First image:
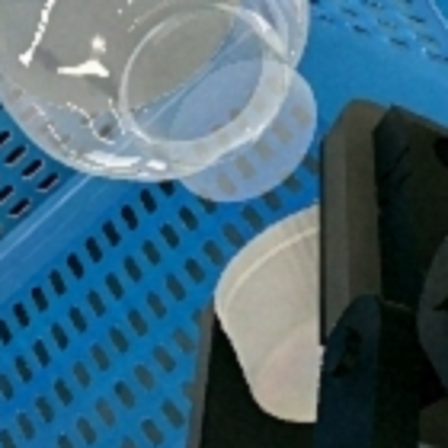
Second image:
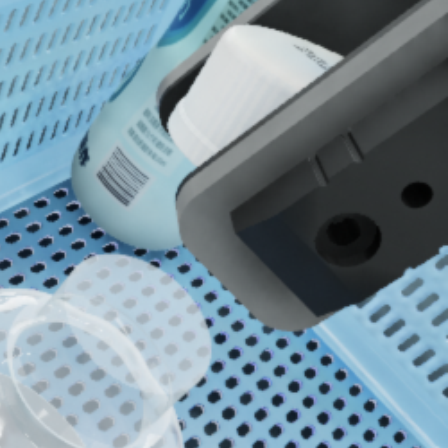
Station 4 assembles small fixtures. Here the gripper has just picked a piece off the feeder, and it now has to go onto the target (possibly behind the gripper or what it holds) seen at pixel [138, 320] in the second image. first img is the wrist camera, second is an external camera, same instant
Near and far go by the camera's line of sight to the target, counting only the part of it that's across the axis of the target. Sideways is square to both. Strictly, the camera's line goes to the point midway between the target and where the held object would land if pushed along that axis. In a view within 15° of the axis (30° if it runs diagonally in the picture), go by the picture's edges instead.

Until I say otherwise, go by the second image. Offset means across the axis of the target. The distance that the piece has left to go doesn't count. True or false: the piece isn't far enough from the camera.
False
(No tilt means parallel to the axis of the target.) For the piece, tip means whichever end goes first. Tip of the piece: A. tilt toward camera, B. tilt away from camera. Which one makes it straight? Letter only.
B
